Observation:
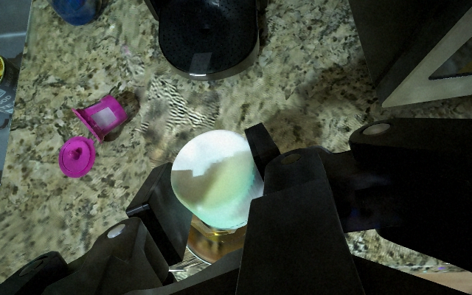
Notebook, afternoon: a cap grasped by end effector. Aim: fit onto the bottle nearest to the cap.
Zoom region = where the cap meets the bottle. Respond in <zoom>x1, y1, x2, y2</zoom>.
<zoom>130, 105, 320, 295</zoom>
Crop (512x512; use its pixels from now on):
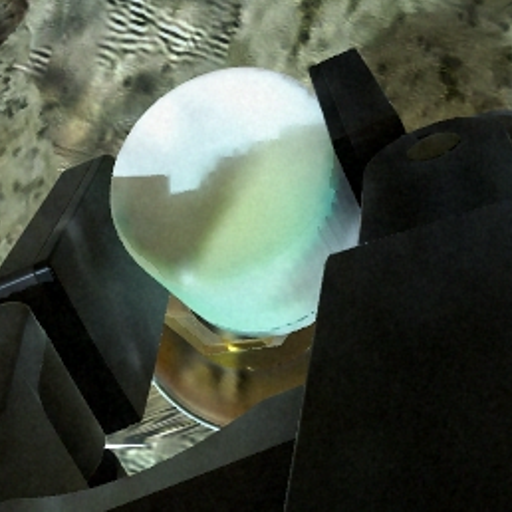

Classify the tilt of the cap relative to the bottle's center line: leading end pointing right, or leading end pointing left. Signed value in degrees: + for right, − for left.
8

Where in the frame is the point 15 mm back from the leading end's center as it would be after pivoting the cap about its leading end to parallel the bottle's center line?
(258, 219)

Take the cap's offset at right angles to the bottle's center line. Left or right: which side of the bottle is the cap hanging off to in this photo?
right

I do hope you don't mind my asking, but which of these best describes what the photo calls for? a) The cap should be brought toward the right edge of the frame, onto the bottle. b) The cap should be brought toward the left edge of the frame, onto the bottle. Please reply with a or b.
b

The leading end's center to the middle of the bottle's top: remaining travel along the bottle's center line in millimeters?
Hard to tell when looking along the axis: probably 0 to 13 mm. A look from the side would help.

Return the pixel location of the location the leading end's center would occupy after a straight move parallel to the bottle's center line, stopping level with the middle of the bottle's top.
(276, 240)

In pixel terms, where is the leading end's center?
(270, 233)

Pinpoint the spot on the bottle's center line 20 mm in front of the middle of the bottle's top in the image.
(204, 259)

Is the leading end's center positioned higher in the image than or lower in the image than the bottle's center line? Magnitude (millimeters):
5 mm higher

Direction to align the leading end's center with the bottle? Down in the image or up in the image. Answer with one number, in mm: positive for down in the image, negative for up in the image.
5

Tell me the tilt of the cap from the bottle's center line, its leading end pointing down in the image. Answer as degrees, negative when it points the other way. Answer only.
13

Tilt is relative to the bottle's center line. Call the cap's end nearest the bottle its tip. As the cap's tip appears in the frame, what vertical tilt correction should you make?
Tip tilted up

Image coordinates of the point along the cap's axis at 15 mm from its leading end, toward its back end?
(243, 194)

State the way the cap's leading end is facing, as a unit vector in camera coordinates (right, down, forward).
[0.22, 0.48, 0.85]

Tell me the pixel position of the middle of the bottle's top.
(227, 271)

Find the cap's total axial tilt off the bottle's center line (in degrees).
16
